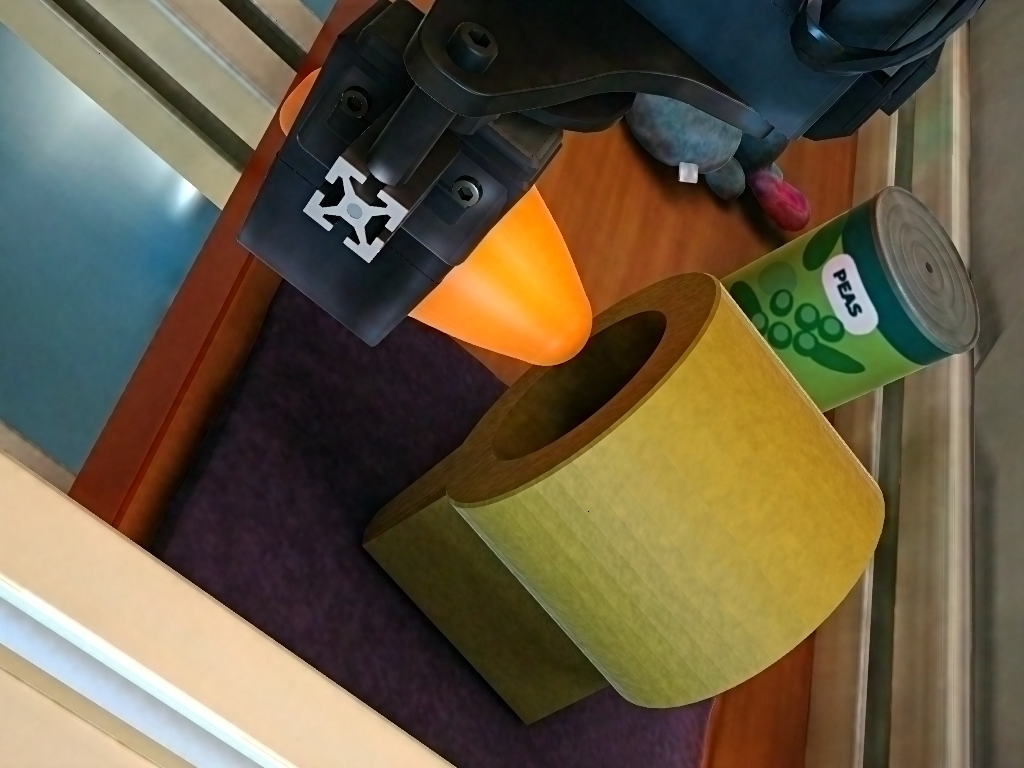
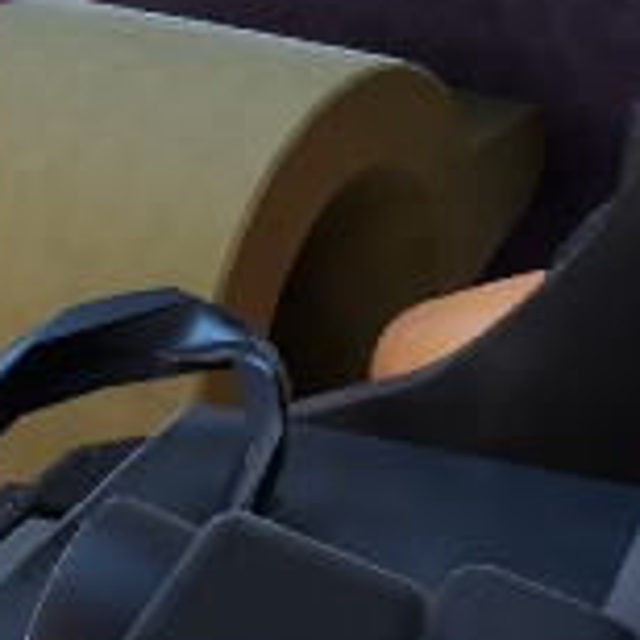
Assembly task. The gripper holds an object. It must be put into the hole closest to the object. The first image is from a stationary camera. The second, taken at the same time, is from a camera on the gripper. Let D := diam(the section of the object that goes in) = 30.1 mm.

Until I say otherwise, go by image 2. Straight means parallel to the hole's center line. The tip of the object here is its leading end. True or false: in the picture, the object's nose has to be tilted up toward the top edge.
True
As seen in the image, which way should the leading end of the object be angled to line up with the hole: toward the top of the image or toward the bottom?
top
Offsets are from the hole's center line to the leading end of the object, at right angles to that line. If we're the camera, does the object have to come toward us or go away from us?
away from us
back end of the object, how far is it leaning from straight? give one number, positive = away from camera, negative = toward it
+5°
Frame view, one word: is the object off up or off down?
down
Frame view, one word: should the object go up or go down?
up
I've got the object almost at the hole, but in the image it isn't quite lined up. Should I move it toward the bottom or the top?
top
